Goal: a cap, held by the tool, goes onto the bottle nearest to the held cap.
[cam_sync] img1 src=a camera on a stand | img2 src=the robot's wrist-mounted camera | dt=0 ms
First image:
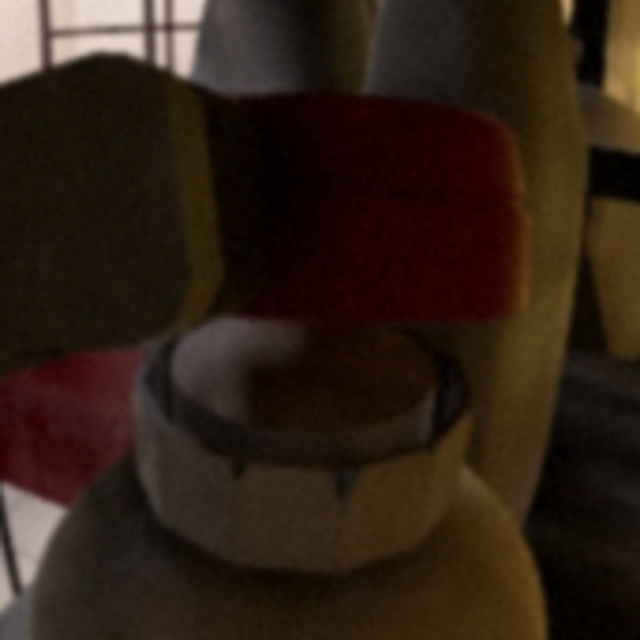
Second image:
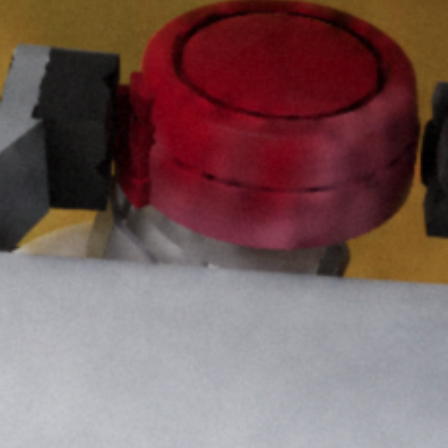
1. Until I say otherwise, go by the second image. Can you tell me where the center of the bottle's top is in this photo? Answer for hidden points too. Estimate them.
x=234, y=212
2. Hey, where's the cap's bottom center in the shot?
x=264, y=162
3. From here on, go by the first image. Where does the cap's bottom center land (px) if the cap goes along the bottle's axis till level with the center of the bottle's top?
x=314, y=368
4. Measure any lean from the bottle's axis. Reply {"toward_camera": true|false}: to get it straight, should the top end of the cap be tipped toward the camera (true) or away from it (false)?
{"toward_camera": true}
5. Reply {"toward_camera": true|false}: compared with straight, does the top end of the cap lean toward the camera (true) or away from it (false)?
{"toward_camera": false}
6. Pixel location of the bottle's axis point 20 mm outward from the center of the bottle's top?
x=310, y=190
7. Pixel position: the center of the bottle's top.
x=304, y=359
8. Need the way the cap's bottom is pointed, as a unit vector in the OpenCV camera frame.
[-0.02, 0.99, 0.15]
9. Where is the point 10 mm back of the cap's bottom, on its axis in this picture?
x=321, y=200
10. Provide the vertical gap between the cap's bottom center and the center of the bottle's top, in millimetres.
9
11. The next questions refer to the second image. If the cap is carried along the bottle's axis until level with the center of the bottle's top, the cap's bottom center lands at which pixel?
x=245, y=208
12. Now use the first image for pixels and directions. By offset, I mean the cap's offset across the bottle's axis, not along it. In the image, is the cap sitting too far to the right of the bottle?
Yes
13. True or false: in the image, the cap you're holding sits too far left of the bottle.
False
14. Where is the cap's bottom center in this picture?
x=318, y=293
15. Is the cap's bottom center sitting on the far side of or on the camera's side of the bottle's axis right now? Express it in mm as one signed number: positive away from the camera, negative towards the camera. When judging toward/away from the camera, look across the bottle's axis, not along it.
-2
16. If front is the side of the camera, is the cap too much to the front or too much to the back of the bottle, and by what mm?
Too much to the front, 2 mm.
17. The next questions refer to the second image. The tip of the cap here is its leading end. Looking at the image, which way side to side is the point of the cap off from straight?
Right
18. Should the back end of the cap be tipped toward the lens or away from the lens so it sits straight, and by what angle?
Away from the lens, 6.9°
